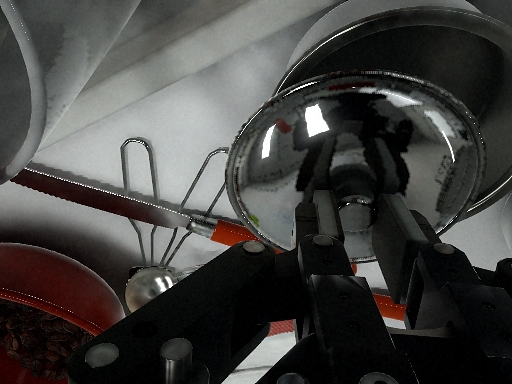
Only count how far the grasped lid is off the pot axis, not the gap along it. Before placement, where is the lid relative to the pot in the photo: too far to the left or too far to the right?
It's too far to the left.

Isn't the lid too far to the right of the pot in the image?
No

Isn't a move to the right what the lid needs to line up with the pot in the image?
Yes

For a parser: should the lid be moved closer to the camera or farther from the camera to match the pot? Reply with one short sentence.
It should be moved closer to the camera.

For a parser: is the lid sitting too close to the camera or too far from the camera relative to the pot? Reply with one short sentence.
It is too far from the camera.

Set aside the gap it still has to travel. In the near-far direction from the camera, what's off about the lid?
It's too far from the camera.
